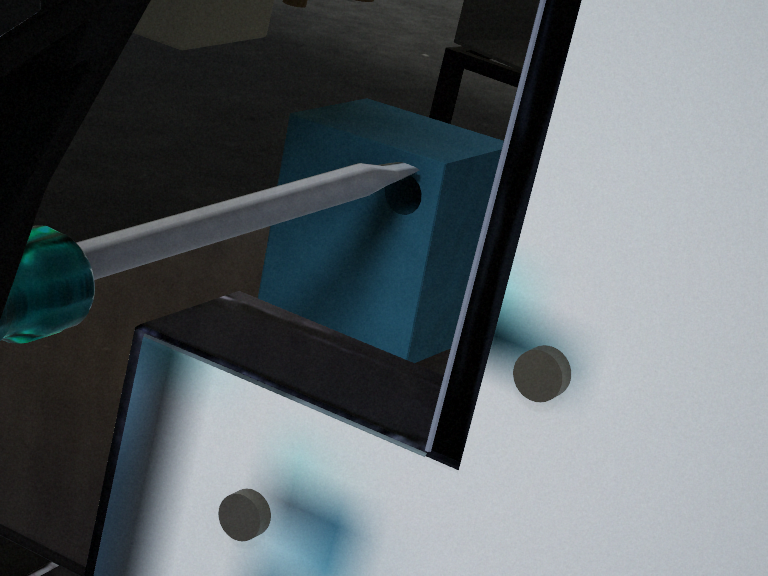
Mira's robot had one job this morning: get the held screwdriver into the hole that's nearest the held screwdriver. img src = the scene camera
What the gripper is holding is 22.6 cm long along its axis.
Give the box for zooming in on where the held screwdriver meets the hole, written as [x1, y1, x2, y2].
[330, 110, 490, 270]
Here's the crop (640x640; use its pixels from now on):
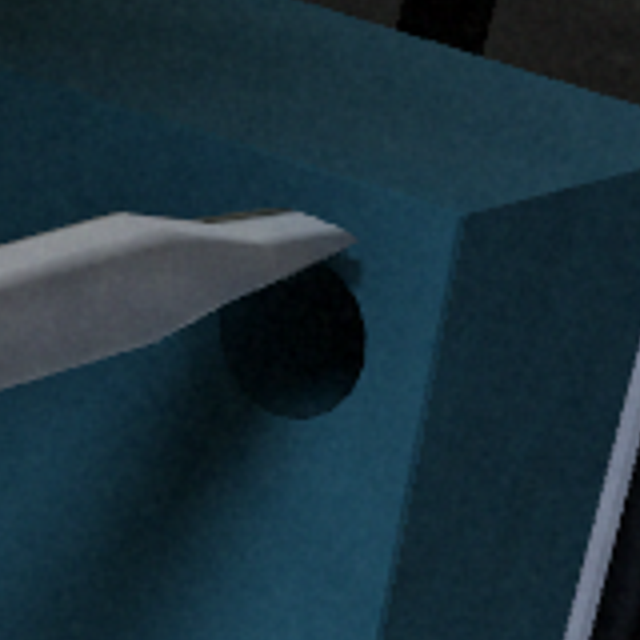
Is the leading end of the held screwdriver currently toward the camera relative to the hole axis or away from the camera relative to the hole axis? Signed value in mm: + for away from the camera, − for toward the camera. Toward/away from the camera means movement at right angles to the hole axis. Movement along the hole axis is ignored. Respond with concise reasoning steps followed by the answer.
Leading end at [316, 225], hole at [290, 334]
Gap along the axis ≈ 3.1 mm
Pushed straight in, it lands at [341, 218]
Its miss has a component of 79.3 px toward the camera
Scale that way ≈ 14.66 px/mm
Offset = 79.3 / 14.66 = 5.4 mm
Answer: -5.4
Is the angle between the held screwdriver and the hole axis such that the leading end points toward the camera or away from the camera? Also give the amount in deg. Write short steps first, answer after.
If it were straight, the held screwdriver would be seen about 30° from end-on
It's seen about 31° from end-on
Its rear end leans 31 - 30 = 1° away from the camera, so its leading end points toward the camera
Answer: 1° toward
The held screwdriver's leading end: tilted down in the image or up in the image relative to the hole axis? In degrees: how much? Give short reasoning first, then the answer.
Leading end at [316, 225]
20 mm back along its center line: [140, 271]
If it were straight, that would be at [142, 269]
The difference has a component of 1.2 px down in the image
At about 17.74 px/mm, that's 1.2 / 17.74 = 0.1 mm
Its rear end leans asin(0.1 / 20) = 0° that way
Answer: 0°
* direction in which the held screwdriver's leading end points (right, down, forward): [0.51, -0.18, 0.84]
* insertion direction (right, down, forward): [0.50, -0.17, 0.85]
